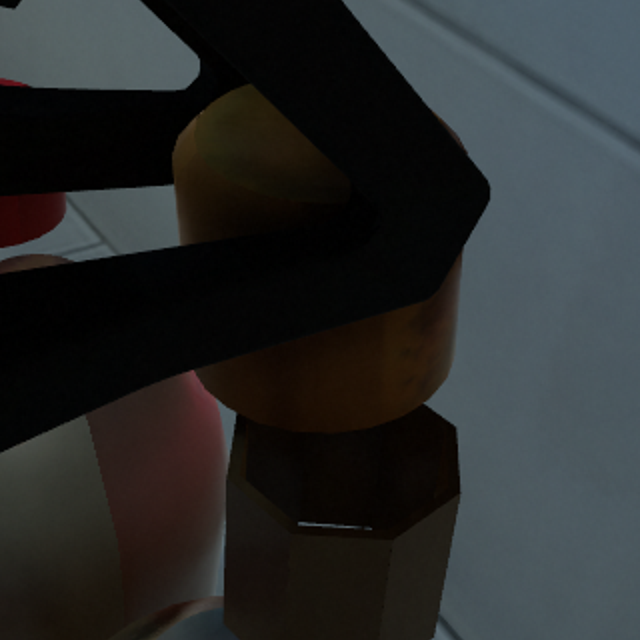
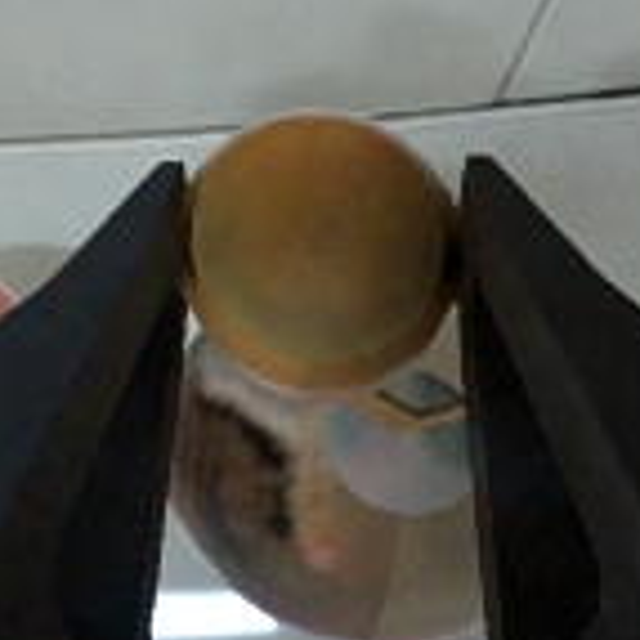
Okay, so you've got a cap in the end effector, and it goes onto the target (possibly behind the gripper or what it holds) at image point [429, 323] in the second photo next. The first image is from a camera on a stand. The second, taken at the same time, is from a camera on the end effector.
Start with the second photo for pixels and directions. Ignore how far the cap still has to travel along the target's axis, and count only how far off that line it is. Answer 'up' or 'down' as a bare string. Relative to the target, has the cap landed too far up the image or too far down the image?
up
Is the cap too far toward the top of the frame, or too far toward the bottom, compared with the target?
Too far toward the top
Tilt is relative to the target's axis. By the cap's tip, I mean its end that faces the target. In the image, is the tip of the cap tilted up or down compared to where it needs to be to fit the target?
up
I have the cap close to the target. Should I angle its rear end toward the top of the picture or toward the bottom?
Top
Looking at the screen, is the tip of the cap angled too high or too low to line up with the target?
Too high
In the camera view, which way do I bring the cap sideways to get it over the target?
To the right
